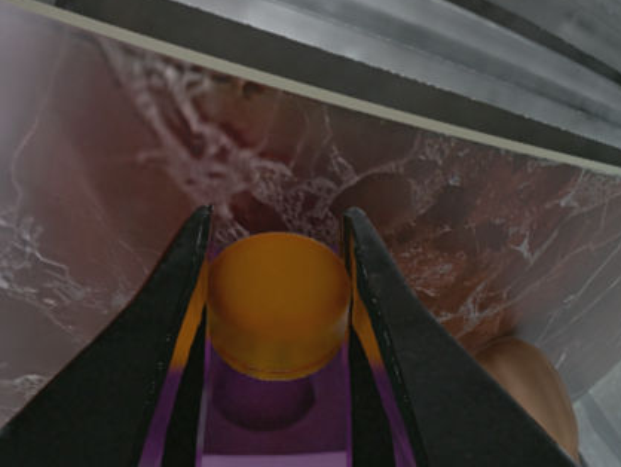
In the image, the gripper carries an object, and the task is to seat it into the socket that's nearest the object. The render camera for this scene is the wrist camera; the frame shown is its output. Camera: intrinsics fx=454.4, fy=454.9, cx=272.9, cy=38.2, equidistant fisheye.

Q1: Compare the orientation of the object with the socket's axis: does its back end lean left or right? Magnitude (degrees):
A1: 0 degrees
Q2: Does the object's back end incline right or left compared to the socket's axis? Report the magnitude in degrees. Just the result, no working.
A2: 0 degrees
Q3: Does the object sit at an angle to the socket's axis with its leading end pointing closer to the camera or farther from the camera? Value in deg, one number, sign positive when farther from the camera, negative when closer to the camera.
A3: -1
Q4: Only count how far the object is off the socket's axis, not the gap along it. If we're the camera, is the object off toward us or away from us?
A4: toward us
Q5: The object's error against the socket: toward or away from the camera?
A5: Toward
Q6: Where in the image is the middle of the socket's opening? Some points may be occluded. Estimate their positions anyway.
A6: (263, 384)
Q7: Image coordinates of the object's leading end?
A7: (277, 325)
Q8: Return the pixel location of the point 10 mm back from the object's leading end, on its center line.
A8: (277, 299)
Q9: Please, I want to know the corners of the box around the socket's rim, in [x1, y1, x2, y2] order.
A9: [208, 342, 317, 431]
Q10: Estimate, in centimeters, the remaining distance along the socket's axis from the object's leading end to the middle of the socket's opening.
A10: 3.84 cm
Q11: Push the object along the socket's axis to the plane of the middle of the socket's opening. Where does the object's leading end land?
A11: (275, 394)
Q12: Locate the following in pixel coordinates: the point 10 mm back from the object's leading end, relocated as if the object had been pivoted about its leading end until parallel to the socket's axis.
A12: (277, 300)
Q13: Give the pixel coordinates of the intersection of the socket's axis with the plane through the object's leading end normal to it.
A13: (261, 313)
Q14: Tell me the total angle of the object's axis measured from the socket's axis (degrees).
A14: 2
